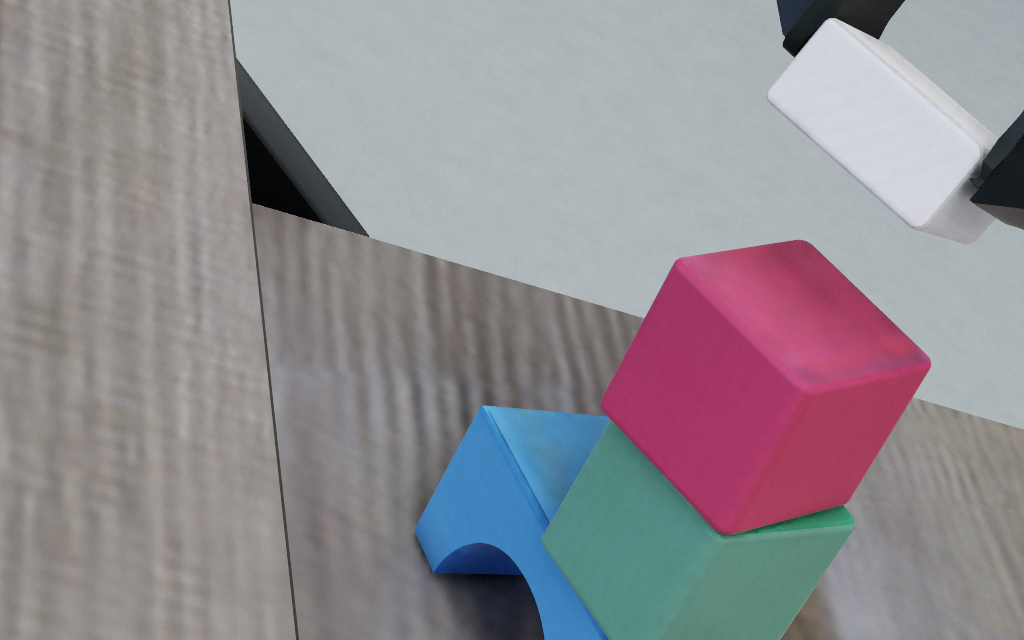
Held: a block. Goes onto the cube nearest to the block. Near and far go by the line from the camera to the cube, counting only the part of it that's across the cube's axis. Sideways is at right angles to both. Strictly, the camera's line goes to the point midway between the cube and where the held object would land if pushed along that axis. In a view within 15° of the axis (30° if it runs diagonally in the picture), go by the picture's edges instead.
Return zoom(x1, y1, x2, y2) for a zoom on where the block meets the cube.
zoom(554, 20, 1024, 490)
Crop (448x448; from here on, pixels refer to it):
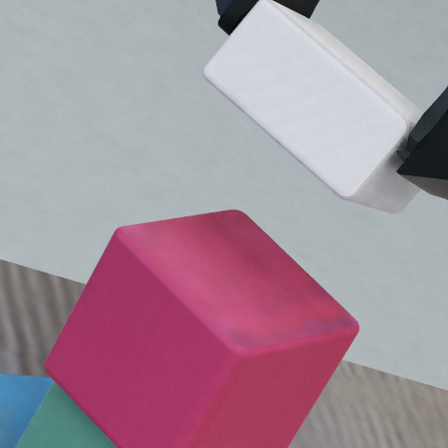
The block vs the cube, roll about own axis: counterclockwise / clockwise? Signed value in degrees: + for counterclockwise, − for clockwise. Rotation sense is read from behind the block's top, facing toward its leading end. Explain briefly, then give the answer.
Across its leading end, its midline runs from [226, 84] to [372, 212]
Matched to the cube, that would run from [232, 87] to [366, 210]
So it's rolled about 10° counterclockwise
Answer: 10
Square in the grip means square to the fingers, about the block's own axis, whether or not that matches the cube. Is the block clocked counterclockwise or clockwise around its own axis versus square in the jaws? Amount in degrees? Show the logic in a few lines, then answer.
Across its leading end, its midline runs from [226, 84] to [372, 212]
Square in the fingers, that would run from [226, 84] to [371, 212]
So it's rolled about 1° counterclockwise
Answer: Counterclockwise, 1 degree
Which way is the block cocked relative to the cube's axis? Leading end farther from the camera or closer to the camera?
Closer
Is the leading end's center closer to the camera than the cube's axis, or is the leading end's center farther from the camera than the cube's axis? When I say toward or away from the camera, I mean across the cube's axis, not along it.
Farther
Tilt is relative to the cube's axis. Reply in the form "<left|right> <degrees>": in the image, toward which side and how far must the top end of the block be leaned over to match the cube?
left 9
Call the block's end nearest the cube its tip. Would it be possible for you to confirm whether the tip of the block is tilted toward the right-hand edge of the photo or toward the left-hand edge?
It is tilted toward the left-hand edge.
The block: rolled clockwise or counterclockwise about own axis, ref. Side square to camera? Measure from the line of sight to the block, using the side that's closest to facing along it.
Clockwise
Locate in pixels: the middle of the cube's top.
[243, 274]
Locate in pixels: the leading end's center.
[298, 147]
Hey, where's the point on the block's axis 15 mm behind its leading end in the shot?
[362, 71]
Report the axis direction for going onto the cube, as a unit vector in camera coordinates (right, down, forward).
[-0.40, 0.75, 0.52]
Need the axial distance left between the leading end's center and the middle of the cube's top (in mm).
18.0 mm
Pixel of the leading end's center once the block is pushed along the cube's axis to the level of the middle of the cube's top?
[243, 238]
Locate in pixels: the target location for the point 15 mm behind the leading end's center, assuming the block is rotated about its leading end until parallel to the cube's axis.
[345, 68]
